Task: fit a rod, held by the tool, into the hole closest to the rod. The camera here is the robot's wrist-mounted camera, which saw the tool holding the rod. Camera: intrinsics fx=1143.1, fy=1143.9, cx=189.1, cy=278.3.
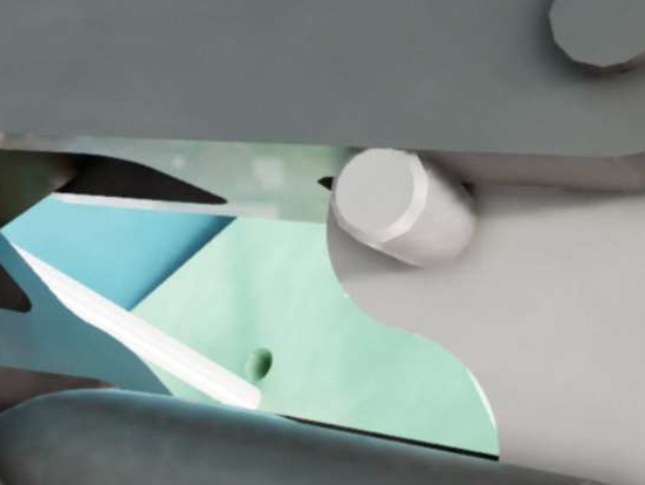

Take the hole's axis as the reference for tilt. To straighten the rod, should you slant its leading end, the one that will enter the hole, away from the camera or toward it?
away
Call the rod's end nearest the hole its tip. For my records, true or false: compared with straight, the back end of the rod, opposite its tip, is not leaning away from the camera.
False
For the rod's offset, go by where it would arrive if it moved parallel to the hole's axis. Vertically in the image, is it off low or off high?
Low
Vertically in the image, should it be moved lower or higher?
Higher
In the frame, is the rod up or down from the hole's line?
It's down from the line in the frame.
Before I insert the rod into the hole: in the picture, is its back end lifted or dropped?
Lifted
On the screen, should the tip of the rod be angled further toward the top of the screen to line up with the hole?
Yes
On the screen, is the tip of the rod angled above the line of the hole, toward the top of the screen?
No
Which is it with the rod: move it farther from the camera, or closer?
Move it farther from the camera, 3 mm.
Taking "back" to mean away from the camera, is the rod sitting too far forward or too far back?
too far forward
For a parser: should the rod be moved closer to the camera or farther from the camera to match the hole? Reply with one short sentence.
It should be moved farther from the camera.
